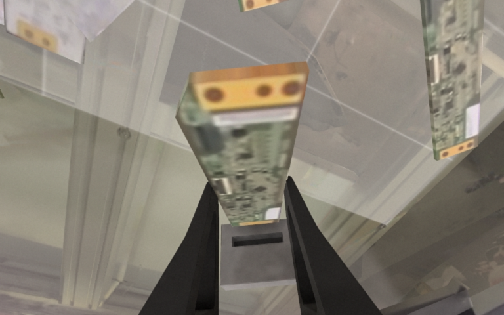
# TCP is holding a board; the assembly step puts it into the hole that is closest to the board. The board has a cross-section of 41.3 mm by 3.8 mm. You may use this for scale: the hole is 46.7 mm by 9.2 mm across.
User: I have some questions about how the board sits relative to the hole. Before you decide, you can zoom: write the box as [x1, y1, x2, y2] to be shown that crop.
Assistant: [130, 95, 350, 315]
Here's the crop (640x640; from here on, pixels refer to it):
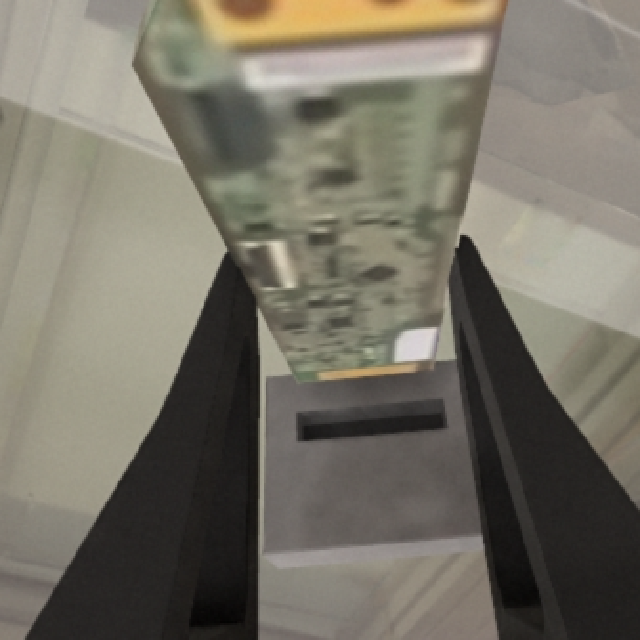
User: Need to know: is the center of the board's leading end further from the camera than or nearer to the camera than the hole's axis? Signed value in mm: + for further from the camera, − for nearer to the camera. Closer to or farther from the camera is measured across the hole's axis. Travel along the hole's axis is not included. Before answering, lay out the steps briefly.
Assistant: Leading end at [364, 370], hole at [371, 420]
Gap along the axis ≈ 13.4 mm
Pushed straight in, it lands at [366, 386]
Its miss has a component of 34.1 px further from the camera
Scale that way ≈ 3.16 px/mm
Offset = 34.1 / 3.16 = 10.8 mm
=> +10.8
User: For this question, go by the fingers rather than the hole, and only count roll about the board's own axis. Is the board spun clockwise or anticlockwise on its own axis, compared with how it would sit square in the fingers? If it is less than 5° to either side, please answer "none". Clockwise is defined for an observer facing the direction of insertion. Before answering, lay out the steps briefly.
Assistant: Across its leading end, its midline runs from [297, 376] to [431, 364]
Square in the fingers, that would run from [297, 375] to [431, 365]
So it's rolled about 1° anticlockwise
=> none
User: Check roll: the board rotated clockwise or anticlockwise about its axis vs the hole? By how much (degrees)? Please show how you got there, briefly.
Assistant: Across its leading end, its midline runs from [297, 376] to [431, 364]
Matched to the hole, that would run from [297, 376] to [431, 364]
So it's rolled about 0°
=> 0°
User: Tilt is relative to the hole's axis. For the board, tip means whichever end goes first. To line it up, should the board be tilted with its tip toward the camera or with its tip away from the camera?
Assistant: Tilt it 8° with its tip toward the camera.
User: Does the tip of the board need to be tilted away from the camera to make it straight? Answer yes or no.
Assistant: no
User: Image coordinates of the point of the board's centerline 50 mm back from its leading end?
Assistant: [356, 319]
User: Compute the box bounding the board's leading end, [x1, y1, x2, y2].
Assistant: [297, 358, 432, 383]
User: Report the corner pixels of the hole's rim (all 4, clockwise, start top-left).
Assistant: [296, 412], [443, 398], [448, 428], [296, 442]
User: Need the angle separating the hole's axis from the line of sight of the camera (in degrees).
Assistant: 17°
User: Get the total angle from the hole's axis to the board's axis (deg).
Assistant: 8°
